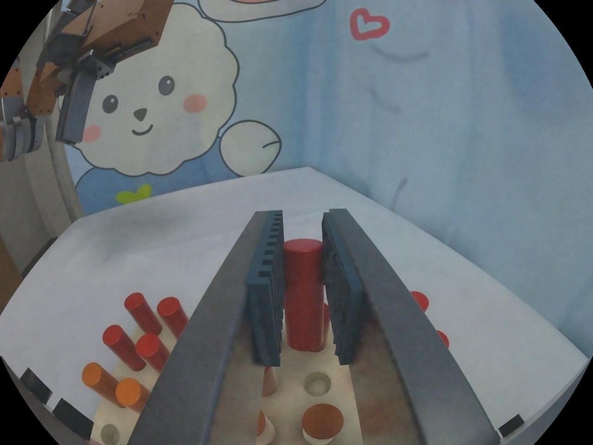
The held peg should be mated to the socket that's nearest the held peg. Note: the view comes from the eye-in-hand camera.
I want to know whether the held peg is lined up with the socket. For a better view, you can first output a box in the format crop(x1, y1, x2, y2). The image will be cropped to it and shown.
crop(150, 160, 420, 430)
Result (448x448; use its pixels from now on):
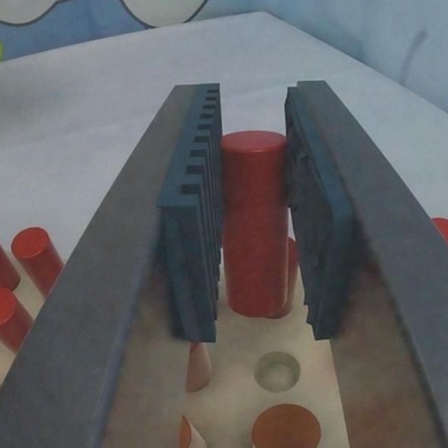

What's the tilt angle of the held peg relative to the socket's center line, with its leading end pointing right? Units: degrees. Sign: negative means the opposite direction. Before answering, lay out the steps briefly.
Leading end at (256, 298)
30 mm back along its center line: (253, 187)
If it were straight, that would be at (254, 214)
The difference has a component of 2.6 px left
At about 5.17 px/mm, that's 2.6 / 5.17 = 0.5 mm
Its upper end leans asin(0.5 / 30) = 1° that way, so its leading end points right
Answer: +1

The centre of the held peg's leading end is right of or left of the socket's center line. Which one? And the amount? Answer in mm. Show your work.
Leading end at (256, 298), socket at (276, 370)
Gap along the axis ≈ 34.4 mm
Pushed straight in, it lands at (257, 352)
Its miss has a component of 19.7 px left
Scale that way ≈ 3.3 px/mm
Offset = 19.7 / 3.3 = 6.0 mm
Answer: left, 6.0 mm

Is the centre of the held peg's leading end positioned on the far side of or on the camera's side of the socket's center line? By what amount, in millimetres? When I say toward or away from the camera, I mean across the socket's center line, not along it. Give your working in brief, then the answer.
Leading end at (256, 298), socket at (276, 370)
Gap along the axis ≈ 34.4 mm
Pushed straight in, it lands at (257, 352)
Its miss has a component of 17.8 px away from the camera
Scale that way ≈ 2.83 px/mm
Offset = 17.8 / 2.83 = 6.3 mm
Answer: far side, 6.3 mm

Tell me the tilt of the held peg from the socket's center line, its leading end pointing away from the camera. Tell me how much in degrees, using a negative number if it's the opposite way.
-18

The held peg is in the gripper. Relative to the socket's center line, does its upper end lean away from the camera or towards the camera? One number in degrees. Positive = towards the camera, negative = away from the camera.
-18
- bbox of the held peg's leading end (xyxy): [226, 281, 286, 318]
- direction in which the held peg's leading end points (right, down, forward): [0.03, 0.98, 0.19]
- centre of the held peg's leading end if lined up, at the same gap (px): (281, 321)
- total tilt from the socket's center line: 18°
